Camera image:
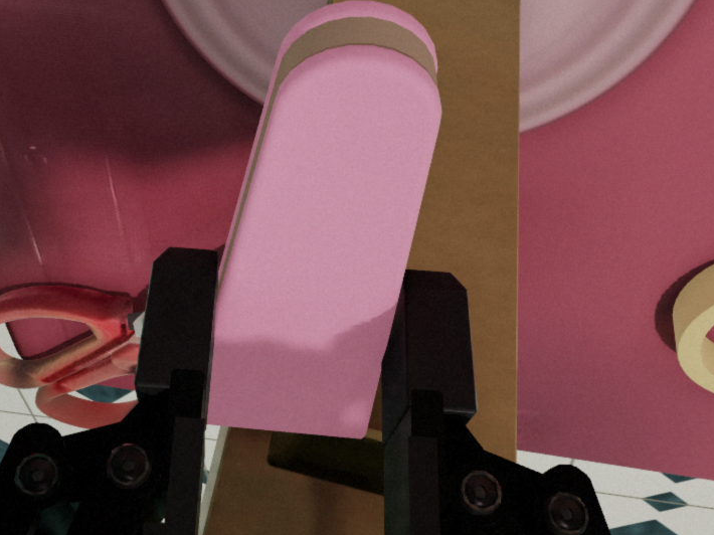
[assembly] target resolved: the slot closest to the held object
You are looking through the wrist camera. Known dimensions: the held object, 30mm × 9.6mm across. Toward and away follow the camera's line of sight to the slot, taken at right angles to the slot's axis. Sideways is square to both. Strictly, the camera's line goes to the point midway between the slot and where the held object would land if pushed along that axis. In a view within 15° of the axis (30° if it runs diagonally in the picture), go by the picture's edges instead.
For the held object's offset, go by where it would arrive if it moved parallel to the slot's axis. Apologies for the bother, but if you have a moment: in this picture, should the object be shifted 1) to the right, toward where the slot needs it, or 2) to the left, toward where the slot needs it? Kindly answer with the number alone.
1
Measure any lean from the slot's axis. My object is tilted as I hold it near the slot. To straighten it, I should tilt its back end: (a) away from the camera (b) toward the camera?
a
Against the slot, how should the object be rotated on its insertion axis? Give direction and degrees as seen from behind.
Clockwise 8°
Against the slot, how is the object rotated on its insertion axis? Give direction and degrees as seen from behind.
Anticlockwise 8°
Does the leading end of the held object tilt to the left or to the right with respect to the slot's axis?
right
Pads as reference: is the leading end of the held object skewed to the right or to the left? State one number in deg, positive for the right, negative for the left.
-1
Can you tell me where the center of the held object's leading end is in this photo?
(276, 407)
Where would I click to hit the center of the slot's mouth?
(362, 457)
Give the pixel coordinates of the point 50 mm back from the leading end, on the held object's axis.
(326, 226)
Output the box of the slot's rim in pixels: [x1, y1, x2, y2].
[265, 403, 454, 513]
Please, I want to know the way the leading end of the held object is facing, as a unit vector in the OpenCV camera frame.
[-0.11, 0.57, 0.81]
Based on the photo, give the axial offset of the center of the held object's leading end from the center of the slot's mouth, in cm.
0.49 cm
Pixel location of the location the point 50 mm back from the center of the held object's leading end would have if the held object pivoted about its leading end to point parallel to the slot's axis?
(356, 218)
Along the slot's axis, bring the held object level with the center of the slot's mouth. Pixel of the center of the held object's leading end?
(270, 420)
